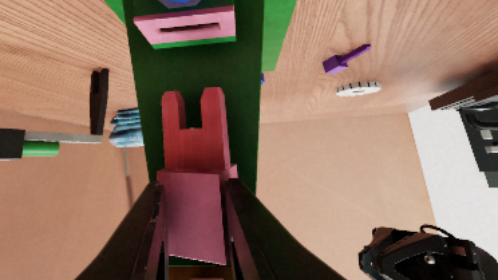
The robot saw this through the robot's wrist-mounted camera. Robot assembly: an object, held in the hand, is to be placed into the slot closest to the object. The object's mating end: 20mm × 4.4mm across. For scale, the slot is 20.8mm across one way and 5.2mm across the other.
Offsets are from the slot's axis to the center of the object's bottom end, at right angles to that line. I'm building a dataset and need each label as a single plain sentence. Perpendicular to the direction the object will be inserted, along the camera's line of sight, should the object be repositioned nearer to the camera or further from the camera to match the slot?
It should be repositioned further from the camera.

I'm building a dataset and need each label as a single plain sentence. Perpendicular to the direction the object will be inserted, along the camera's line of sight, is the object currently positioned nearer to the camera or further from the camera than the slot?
It is positioned nearer to the camera.

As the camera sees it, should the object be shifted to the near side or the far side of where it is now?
the far side

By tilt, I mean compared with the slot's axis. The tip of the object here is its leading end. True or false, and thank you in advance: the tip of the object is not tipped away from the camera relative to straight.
True
